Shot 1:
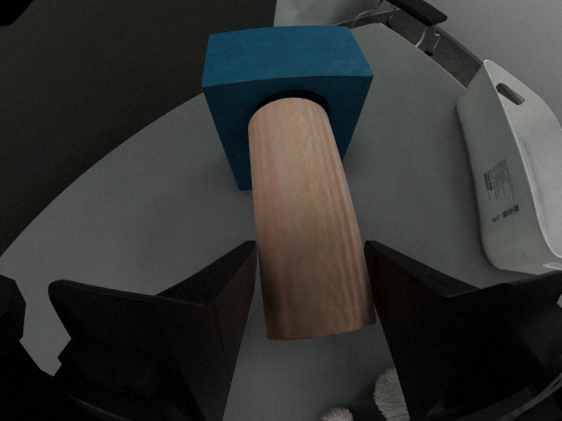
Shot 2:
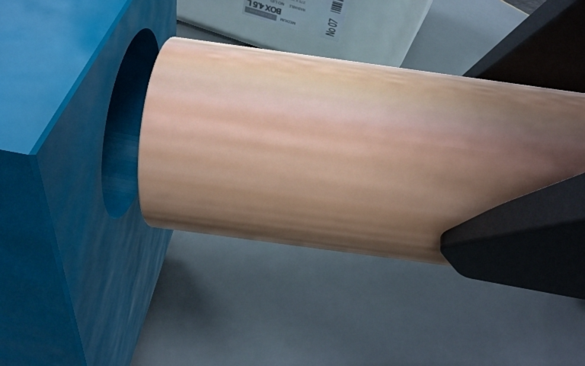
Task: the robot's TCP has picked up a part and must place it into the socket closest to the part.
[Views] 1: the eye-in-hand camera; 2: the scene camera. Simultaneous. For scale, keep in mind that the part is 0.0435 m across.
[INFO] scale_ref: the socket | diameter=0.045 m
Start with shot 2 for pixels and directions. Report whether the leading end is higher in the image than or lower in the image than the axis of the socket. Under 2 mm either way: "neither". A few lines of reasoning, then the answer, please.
Leading end at [164, 133], socket at [134, 125]
Gap along the axis ≈ 7.9 mm
Pushed straight in, it lands at [130, 126]
Its miss has a component of 2.3 px toward the bottom of the picture
Scale that way ≈ 4.29 px/mm
Offset = 2.3 / 4.29 = 0.5 mm
So: neither
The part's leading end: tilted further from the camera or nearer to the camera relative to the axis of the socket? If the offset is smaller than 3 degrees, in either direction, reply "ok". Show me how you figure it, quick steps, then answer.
If it were straight, the part would be seen about 79° from end-on
It's seen about 77° from end-on
Its back end leans 79 - 77 = 2° nearer to the camera, so its leading end points further from the camera
So: ok
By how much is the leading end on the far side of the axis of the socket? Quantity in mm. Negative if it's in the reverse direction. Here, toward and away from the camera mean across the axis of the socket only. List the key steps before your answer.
Shot 2: leading end at [164, 133], socket at [134, 125]
Shot 1: leading end at [288, 127], socket at [292, 118]
Let g be the gap along the axis, d the offset away from shot 2's camera, and s the offset downward in shot 2
s ≈ 0.5 mm
In shot 2 it looks 6.8 mm out along the axis: 0.97 g + 0.24 d = 6.8
In shot 1 it looks -2.7 mm across the axis (right is positive): 0.63 d - 0.77 s = -2.7
Solving: g = 7.9 mm, d = -3.7 mm
So: -3.7
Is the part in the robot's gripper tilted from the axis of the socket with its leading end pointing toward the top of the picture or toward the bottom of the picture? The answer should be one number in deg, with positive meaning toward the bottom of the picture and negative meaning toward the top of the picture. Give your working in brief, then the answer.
Leading end at [164, 133]
50 mm back along its center line: [378, 161]
If it were straight, that would be at [375, 173]
The difference has a component of 11.4 px toward the top of the picture
At about 4.28 px/mm, that's 11.4 / 4.28 = 2.7 mm
Its back end leans asin(2.7 / 50) = 3° that way, so its leading end points toward the bottom of the picture
So: 3
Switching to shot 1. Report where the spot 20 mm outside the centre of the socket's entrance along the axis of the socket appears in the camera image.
[297, 146]
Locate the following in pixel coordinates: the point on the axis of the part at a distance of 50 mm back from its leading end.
[303, 212]
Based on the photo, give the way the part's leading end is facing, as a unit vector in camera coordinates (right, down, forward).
[-0.12, -0.91, 0.40]
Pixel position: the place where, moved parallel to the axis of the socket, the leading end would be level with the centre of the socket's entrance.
[286, 116]
